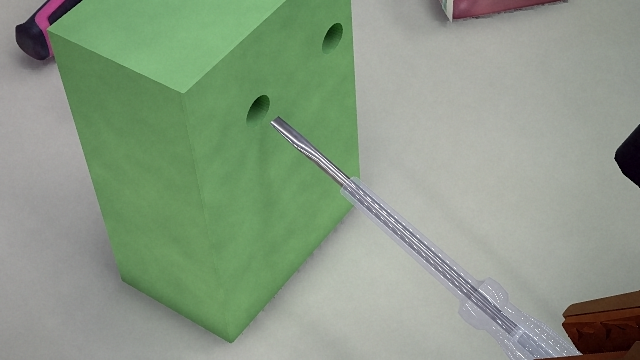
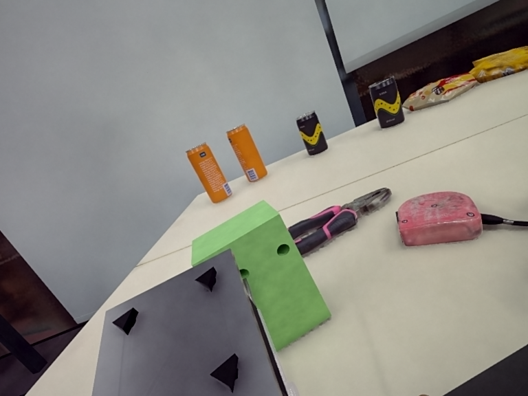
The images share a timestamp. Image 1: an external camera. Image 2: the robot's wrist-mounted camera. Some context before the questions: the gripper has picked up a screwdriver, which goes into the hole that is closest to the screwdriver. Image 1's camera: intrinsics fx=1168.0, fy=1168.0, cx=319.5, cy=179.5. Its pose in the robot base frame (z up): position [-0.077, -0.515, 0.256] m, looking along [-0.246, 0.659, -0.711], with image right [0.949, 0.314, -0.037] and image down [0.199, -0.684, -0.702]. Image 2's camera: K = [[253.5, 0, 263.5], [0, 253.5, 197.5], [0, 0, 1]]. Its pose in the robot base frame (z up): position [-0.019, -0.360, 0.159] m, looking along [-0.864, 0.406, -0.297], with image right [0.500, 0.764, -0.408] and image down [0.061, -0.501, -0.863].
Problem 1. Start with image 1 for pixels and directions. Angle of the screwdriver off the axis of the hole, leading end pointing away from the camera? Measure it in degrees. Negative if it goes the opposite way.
-15
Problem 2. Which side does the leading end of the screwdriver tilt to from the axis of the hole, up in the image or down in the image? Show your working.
Leading end at (274, 119)
50 mm back along its center line: (438, 263)
If it were straight, that would be at (462, 206)
The difference has a component of 63.2 px down in the image
At about 4.59 px/mm, that's 63.2 / 4.59 = 13.8 mm
Its back end leans asin(13.8 / 50) = 16° that way, so its leading end points up in the image
Final answer: up
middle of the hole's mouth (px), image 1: (258, 111)
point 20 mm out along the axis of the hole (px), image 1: (328, 144)
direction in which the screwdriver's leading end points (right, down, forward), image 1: [-0.74, -0.65, 0.17]
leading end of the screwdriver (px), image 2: (243, 279)
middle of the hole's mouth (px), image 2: (242, 275)
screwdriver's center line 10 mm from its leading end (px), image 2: (248, 292)
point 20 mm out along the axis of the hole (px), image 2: (248, 292)
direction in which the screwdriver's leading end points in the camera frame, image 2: [-0.34, -0.53, 0.78]
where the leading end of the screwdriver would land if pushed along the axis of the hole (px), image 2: (242, 275)
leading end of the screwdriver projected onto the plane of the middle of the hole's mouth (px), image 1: (257, 112)
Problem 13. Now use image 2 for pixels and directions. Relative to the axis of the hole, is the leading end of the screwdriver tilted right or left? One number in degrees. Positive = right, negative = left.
0
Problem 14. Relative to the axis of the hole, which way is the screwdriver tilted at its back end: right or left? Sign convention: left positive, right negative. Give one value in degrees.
0
